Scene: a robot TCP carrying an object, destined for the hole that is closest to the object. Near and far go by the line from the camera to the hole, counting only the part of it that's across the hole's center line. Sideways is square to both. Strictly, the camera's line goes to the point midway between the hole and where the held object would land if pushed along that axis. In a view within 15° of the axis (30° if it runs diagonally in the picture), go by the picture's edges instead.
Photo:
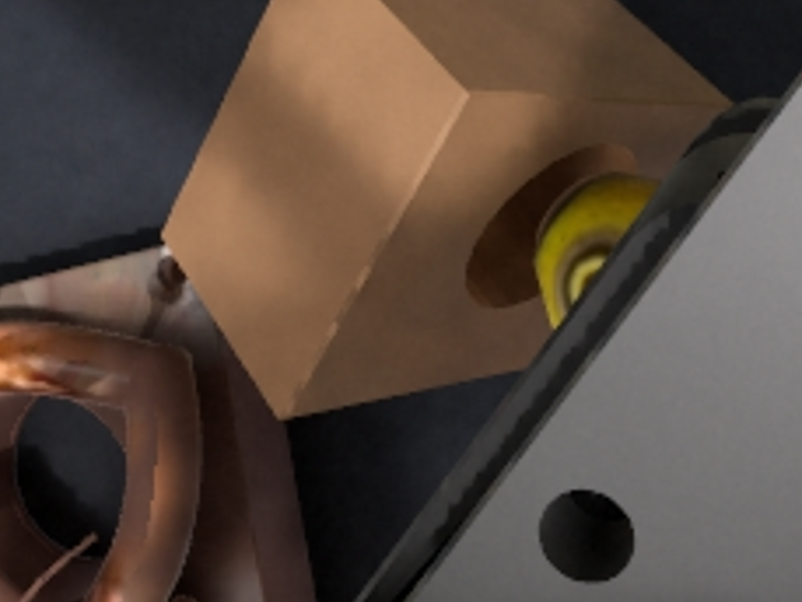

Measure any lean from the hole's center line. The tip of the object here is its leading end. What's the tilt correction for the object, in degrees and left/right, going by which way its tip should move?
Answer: 4° right

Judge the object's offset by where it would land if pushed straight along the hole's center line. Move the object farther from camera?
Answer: Yes

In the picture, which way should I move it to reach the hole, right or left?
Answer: left

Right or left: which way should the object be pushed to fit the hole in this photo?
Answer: It should be pushed to the left.

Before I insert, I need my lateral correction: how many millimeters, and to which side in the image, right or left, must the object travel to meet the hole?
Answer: 3 mm, left

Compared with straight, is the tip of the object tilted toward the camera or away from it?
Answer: The tip is tilted 7° toward the camera.

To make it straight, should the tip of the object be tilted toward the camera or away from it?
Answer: The tip should be tilted 7° away from the camera.

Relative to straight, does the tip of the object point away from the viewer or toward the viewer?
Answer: toward
